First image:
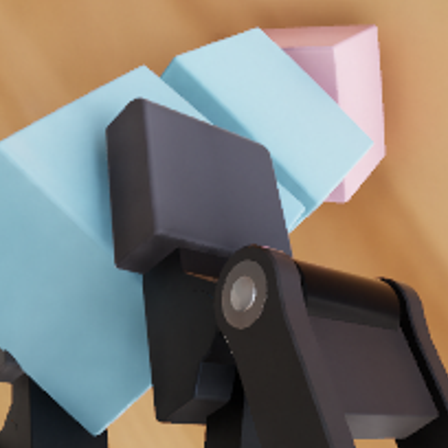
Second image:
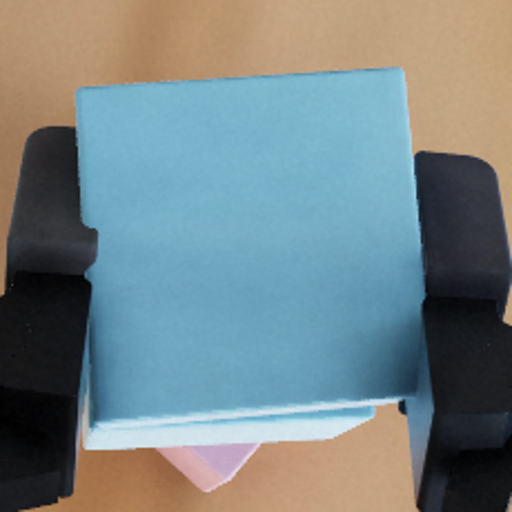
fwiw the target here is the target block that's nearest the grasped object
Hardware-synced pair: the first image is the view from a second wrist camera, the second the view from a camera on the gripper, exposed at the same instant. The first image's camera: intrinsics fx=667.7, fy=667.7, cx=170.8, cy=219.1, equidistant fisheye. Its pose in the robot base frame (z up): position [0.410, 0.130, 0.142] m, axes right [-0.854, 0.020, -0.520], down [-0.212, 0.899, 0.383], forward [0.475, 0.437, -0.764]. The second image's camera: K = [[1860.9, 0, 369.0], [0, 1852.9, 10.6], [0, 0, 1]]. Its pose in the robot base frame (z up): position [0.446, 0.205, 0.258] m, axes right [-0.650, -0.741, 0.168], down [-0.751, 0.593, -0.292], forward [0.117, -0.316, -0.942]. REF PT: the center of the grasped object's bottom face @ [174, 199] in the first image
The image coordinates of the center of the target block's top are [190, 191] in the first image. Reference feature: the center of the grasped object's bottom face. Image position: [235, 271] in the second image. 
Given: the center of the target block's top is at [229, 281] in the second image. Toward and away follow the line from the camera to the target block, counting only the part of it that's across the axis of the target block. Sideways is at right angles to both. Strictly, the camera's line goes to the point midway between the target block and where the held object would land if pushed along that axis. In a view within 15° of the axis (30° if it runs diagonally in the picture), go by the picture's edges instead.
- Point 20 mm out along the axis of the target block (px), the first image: [115, 244]
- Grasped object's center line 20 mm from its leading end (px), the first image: [96, 267]
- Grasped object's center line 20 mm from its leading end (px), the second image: [247, 251]
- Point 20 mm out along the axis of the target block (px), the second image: [249, 249]
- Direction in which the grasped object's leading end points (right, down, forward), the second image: [-0.13, 0.23, 0.96]
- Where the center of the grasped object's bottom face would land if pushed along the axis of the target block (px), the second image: [230, 278]
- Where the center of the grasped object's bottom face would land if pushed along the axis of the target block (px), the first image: [189, 189]
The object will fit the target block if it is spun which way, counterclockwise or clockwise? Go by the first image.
clockwise
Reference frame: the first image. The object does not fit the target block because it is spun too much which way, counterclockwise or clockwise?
counterclockwise
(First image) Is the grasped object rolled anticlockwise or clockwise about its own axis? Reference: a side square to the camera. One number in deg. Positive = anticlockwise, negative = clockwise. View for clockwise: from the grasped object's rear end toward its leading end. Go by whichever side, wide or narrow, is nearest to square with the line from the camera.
9
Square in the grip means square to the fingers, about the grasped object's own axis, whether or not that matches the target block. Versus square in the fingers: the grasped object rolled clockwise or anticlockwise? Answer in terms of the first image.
Anticlockwise
